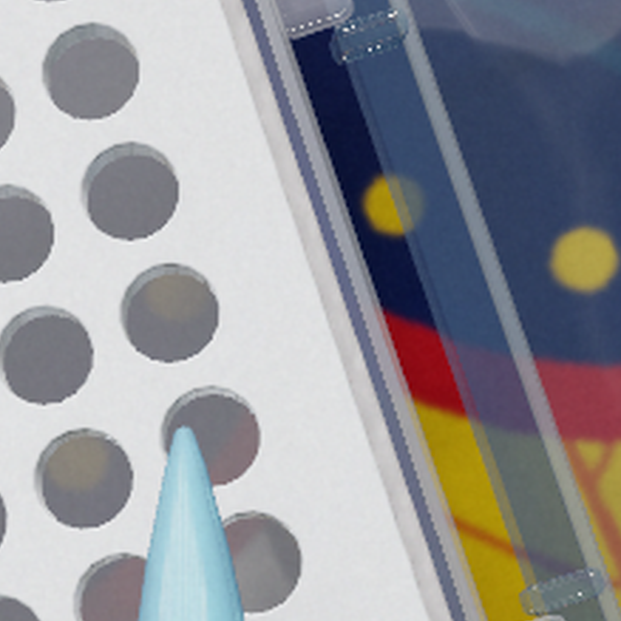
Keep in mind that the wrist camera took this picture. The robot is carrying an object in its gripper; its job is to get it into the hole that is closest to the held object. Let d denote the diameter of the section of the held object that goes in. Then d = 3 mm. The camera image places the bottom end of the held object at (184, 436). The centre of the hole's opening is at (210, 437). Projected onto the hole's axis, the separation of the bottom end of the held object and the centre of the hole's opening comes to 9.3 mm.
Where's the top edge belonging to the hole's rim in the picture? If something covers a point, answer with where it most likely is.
(210, 387)
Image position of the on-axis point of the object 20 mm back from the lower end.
(187, 531)
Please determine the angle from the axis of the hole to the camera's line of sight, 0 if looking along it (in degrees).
7°
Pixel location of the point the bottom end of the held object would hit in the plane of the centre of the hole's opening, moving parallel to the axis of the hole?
(193, 449)
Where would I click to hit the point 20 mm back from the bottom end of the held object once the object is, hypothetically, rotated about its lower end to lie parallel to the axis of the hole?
(159, 403)
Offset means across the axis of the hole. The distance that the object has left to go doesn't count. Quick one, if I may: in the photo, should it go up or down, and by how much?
Up, 0.9 mm
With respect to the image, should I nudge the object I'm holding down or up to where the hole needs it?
up
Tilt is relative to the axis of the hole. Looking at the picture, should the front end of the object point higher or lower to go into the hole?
lower
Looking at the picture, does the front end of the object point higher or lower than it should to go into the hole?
higher
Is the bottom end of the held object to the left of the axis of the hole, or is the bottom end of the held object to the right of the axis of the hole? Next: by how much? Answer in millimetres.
Left, 1.3 mm
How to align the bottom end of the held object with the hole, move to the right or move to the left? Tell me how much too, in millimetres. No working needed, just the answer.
Right, 1.3 mm
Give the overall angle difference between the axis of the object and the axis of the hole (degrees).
25°
